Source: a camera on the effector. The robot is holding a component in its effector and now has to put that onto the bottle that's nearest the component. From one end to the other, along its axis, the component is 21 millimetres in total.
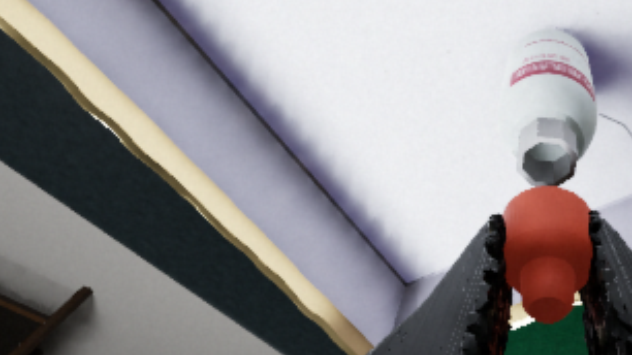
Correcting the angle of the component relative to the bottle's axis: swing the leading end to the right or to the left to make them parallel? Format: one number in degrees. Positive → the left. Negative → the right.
0
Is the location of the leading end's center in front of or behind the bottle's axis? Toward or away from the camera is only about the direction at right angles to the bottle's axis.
behind
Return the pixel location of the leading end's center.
[547, 222]
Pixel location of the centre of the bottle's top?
[546, 163]
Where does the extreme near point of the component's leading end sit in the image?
[546, 185]
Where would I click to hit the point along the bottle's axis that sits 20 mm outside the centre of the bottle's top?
[547, 224]
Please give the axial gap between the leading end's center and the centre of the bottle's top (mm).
13
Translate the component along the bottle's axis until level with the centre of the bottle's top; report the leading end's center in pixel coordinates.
[546, 182]
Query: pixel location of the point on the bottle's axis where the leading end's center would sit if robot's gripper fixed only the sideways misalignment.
[547, 202]
